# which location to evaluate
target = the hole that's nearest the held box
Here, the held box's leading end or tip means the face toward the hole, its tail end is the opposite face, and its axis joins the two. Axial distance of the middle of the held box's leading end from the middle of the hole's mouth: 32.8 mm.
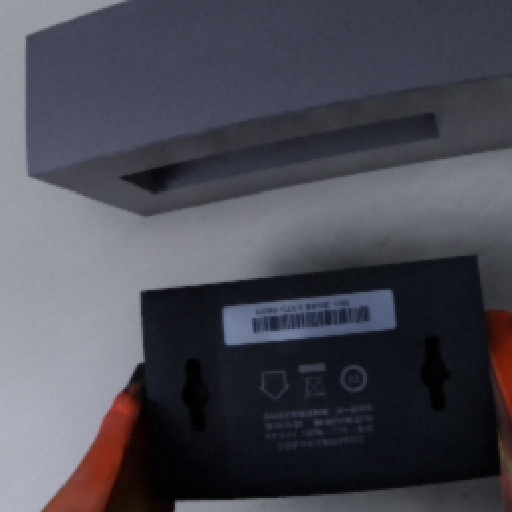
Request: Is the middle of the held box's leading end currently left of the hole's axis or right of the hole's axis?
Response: right
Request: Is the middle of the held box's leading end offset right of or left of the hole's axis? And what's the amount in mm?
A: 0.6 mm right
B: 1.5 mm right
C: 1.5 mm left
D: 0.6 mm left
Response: B
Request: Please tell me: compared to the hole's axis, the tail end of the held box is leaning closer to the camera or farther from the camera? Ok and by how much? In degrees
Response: closer, 4.8 deg
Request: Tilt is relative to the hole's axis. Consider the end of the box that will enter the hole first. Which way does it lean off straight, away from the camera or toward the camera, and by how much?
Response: Away from the camera, 4.8°
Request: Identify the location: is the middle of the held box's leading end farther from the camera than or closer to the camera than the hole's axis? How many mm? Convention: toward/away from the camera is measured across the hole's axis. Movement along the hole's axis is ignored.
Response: farther, 2.7 mm
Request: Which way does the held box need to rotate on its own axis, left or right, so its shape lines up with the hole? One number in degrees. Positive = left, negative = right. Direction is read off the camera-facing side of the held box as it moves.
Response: 2.8
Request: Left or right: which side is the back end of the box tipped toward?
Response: Left
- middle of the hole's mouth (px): [283, 154]
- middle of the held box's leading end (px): [308, 280]
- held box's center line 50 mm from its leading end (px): [328, 477]
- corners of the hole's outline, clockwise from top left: [117, 177], [445, 110], [440, 137], [154, 193]
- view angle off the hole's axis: 73.9 deg
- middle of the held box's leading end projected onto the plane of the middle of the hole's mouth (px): [289, 156]
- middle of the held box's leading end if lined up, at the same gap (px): [302, 280]
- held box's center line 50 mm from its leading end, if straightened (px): [341, 472]
